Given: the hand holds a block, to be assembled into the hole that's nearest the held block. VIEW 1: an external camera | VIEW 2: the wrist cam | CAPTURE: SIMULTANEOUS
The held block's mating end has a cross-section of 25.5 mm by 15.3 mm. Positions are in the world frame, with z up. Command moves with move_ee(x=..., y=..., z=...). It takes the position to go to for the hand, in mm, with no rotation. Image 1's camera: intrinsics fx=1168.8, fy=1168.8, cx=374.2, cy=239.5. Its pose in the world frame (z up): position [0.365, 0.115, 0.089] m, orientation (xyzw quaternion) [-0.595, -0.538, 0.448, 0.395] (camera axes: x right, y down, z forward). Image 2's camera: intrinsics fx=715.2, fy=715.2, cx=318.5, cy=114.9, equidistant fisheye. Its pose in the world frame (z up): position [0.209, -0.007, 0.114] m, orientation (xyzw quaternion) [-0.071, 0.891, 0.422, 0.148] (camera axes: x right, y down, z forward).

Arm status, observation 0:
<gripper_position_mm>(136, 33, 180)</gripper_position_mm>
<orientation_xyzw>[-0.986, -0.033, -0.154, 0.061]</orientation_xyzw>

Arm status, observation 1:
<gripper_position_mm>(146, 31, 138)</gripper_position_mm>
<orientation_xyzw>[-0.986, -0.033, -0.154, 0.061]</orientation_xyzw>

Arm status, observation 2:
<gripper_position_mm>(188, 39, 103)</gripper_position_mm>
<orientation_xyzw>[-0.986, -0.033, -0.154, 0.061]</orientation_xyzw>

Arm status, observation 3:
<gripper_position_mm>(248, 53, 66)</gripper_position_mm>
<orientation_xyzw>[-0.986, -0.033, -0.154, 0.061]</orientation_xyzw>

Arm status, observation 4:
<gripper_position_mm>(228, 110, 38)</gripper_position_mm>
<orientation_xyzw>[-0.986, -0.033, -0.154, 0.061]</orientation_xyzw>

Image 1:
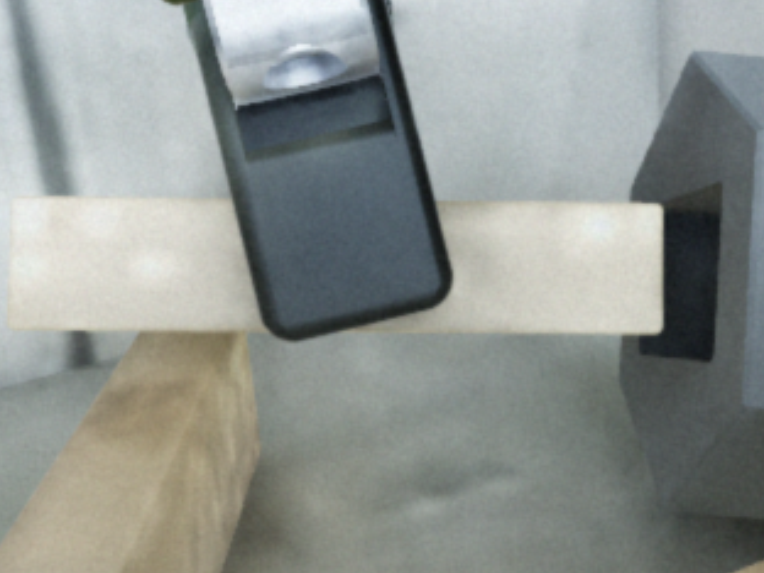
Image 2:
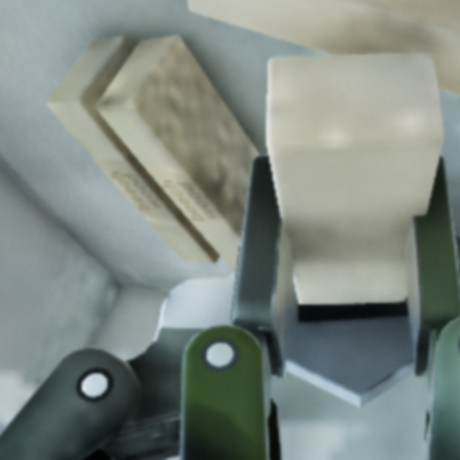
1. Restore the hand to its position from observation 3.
move_ee(x=248, y=53, z=66)
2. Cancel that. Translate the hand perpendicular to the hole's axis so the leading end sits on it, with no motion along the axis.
move_ee(x=228, y=110, z=38)
